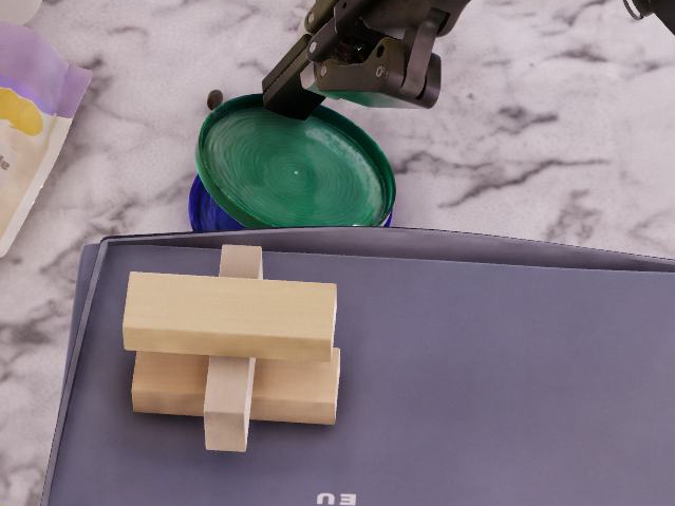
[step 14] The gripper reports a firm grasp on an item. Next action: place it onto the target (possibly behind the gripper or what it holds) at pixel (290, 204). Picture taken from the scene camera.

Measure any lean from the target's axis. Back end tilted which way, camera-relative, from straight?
Away from the camera.

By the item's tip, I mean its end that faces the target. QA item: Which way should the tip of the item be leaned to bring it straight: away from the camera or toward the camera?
The tip should be leaned 7.5° away from the camera.

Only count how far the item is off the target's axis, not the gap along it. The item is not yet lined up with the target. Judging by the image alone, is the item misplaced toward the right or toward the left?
Toward the right

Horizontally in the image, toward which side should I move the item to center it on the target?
The left.

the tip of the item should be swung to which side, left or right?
right
